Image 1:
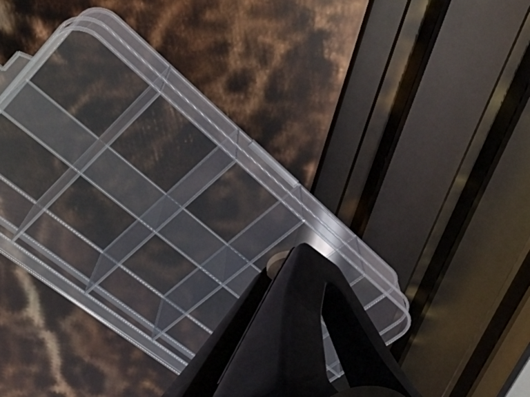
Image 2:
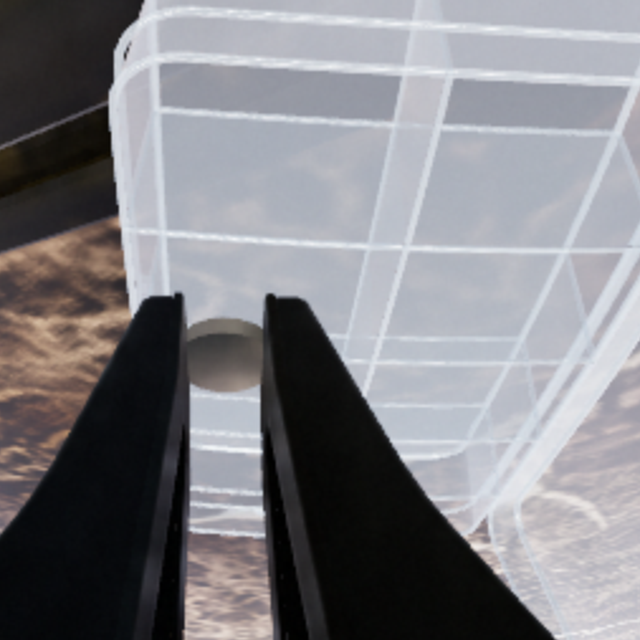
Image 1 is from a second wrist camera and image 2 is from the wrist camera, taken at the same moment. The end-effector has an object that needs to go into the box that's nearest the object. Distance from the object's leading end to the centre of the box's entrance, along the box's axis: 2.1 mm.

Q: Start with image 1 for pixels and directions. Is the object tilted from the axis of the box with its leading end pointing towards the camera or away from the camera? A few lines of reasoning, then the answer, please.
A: Leading end at (288, 263)
10 mm back along its center line: (291, 291)
If it were straight, that would be at (289, 287)
The difference has a component of 4.2 px away from the camera
At about 3.05 px/mm, that's 4.2 / 3.05 = 1.4 mm
Its rear end leans asin(1.4 / 10) = 8° that way, so its leading end points towards the camera
So: Towards

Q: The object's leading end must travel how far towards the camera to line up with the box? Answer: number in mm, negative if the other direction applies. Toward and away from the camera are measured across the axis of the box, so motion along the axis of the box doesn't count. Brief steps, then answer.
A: Image 1: leading end at (288, 263), box at (228, 226)
Image 2: leading end at (225, 341), box at (252, 399)
Let g be the gap along the axis, d the offset away from image 1's camera, and s the offset to the right in image 1
s ≈ 16.3 mm
In image 1 it looks 8.4 mm out along the axis: 0.55 g + 0.83 d - 0.07 s = 8.4
In image 2 it looks -7.0 mm out along the axis: 0.88 g - 0.32 d - 0.34 s = -7.0
Solving: g = 2.0 mm, d = 10.1 mm
So: 10.1
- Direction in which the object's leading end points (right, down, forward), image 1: [-0.04, -0.63, 0.78]
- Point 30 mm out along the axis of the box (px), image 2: (236, 599)
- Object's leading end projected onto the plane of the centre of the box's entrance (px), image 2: (226, 327)
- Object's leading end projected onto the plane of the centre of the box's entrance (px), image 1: (288, 259)
